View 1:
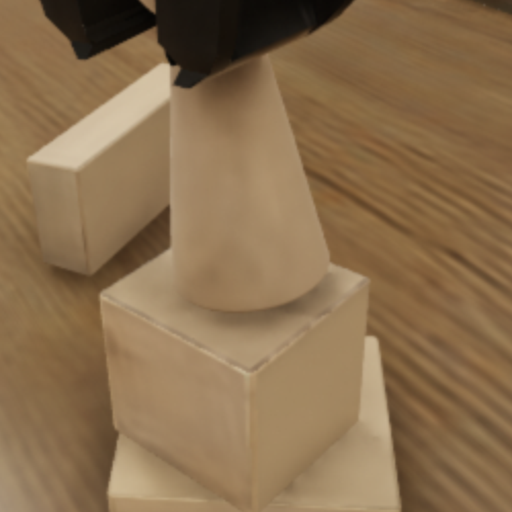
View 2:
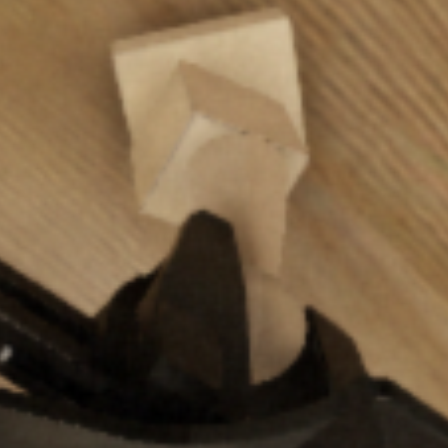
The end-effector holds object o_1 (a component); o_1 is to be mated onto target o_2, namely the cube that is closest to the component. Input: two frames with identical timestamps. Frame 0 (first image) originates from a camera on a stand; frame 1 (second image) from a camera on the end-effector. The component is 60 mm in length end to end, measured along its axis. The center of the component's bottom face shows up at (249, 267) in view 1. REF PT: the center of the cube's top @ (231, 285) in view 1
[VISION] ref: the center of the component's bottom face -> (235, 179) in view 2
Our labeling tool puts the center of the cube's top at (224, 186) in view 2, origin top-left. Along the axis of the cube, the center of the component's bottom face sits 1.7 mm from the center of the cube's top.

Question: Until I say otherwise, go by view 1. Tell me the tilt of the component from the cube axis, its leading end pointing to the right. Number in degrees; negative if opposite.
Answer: 6

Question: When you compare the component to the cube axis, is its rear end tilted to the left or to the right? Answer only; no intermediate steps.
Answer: left
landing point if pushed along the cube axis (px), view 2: (234, 175)
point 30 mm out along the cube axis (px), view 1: (226, 107)
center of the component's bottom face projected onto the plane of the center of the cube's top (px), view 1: (249, 277)
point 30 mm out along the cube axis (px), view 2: (246, 263)

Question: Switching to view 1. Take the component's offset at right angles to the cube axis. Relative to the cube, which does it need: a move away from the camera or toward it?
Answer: toward

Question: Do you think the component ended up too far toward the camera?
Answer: No
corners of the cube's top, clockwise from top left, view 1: (95, 293), (216, 215), (373, 277), (251, 374)
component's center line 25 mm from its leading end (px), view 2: (242, 244)
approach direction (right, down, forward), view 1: [0.12, 0.82, 0.55]

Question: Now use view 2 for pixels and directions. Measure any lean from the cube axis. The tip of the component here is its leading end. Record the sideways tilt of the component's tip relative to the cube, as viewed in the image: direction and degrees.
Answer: Right, 6°

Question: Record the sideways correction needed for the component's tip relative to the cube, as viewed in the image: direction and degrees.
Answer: Left, 6°
